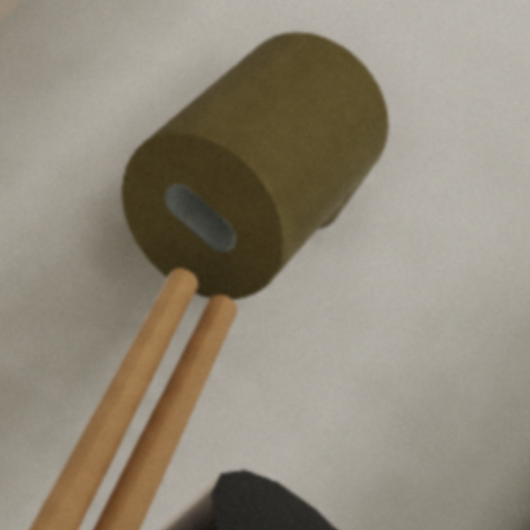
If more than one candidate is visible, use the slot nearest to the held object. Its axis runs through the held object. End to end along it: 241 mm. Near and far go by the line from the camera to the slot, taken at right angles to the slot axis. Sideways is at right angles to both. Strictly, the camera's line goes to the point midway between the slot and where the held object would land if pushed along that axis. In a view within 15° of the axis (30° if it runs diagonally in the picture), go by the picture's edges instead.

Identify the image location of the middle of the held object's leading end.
[205, 289]
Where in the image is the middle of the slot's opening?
[200, 218]
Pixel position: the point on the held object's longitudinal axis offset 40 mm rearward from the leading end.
[109, 481]
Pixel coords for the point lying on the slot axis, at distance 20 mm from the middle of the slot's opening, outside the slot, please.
[135, 281]
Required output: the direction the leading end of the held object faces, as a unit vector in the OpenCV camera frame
[0.27, -0.43, 0.86]
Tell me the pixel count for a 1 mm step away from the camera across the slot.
4.5
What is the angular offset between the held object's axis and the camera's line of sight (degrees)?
44°
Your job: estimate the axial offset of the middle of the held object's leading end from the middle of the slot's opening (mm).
12.9 mm
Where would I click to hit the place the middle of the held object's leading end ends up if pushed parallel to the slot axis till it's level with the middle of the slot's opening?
[244, 248]
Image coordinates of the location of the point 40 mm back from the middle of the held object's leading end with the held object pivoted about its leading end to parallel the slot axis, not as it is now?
[56, 447]
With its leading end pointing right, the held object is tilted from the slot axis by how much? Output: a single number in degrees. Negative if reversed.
-12
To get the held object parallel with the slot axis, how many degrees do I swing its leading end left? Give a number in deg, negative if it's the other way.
-12
